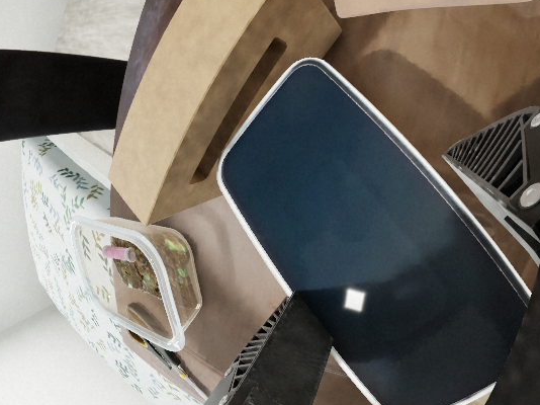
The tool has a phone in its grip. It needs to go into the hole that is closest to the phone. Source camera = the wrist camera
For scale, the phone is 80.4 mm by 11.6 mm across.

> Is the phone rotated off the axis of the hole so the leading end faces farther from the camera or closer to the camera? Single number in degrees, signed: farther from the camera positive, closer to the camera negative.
14
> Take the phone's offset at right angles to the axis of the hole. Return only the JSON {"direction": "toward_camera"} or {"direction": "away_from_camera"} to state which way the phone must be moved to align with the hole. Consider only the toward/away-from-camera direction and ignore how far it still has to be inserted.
{"direction": "toward_camera"}
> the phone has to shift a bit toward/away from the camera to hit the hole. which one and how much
toward, 6.3 mm
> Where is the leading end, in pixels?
(258, 113)
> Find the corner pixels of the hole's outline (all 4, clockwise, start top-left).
(275, 35), (289, 44), (205, 180), (188, 185)
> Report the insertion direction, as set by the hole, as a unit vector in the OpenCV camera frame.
[-0.76, -0.63, 0.12]
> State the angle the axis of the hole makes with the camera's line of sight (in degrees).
62 degrees
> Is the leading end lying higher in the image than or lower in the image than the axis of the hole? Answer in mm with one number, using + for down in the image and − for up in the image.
-8.5
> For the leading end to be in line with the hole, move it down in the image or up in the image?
Down
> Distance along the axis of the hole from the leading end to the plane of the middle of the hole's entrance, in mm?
6.2 mm
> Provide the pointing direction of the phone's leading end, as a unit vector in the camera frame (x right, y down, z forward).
[-0.58, -0.74, 0.34]
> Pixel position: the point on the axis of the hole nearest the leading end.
(242, 123)
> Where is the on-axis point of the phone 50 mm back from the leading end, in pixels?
(318, 191)
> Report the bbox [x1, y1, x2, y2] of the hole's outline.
[188, 35, 289, 185]
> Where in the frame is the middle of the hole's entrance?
(234, 116)
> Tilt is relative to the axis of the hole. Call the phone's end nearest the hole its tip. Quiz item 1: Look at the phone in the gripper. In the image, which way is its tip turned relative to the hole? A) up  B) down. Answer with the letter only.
A
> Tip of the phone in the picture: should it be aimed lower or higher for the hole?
lower
